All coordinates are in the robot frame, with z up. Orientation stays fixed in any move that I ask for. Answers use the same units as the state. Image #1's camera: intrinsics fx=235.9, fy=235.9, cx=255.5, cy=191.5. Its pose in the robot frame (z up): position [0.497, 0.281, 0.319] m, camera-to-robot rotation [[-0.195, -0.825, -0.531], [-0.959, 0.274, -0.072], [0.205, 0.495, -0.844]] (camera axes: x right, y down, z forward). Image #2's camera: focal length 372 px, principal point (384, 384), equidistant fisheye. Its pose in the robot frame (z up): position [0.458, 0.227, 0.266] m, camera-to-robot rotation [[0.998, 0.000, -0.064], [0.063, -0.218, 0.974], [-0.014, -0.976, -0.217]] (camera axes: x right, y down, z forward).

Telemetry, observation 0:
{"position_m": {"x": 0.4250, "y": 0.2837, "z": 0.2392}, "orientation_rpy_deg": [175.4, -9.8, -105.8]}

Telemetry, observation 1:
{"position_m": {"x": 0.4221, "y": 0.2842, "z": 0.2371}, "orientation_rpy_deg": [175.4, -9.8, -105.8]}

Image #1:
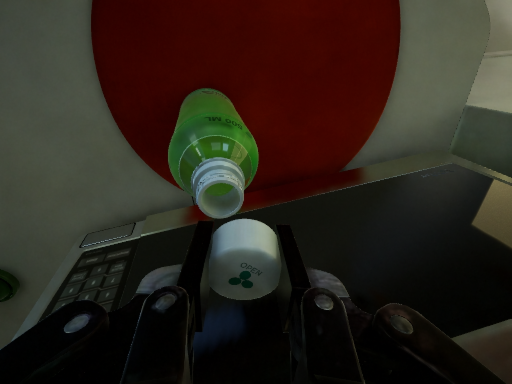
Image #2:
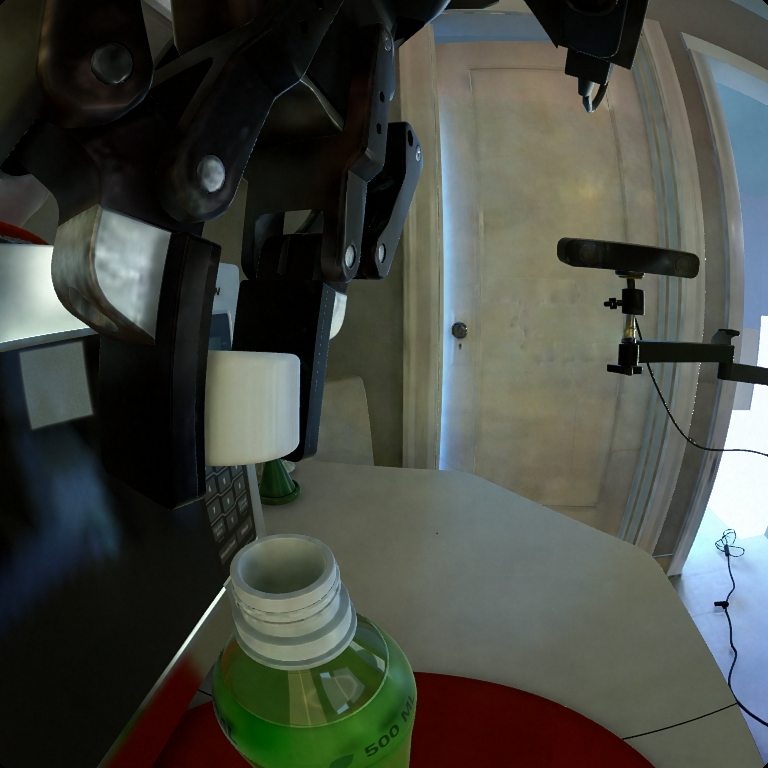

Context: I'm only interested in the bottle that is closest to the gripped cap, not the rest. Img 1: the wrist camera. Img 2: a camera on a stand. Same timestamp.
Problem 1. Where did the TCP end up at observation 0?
{"x": 0.4250, "y": 0.2837, "z": 0.2392}
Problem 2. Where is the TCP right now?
{"x": 0.4221, "y": 0.2842, "z": 0.2371}
